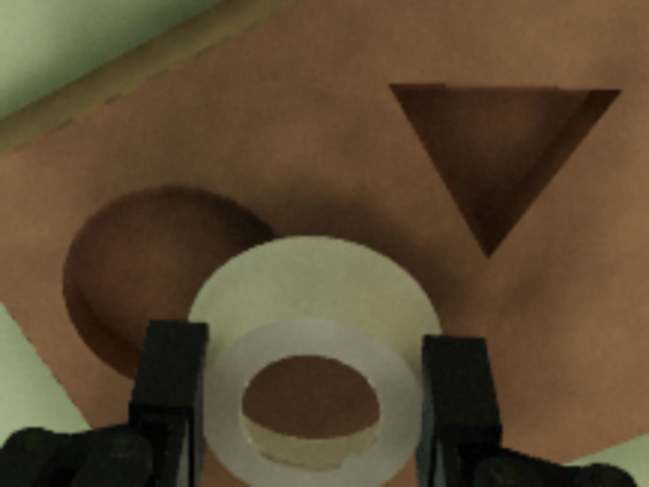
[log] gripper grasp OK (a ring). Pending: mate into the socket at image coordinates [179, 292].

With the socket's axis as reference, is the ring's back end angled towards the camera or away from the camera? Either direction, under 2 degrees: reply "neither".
neither

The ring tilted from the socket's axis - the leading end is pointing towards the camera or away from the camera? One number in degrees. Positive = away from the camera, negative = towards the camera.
0

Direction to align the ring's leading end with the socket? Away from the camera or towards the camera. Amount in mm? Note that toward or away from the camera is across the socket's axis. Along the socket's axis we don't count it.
Away, 6 mm

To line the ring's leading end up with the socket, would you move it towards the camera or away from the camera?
Away
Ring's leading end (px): (312, 347)
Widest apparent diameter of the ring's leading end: 256 px
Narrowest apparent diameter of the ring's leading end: 214 px
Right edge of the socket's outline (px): (297, 310)
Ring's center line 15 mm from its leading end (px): (310, 410)
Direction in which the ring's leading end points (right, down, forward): [0.13, -0.43, 0.90]
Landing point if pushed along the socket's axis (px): (315, 276)
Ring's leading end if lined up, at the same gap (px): (163, 362)
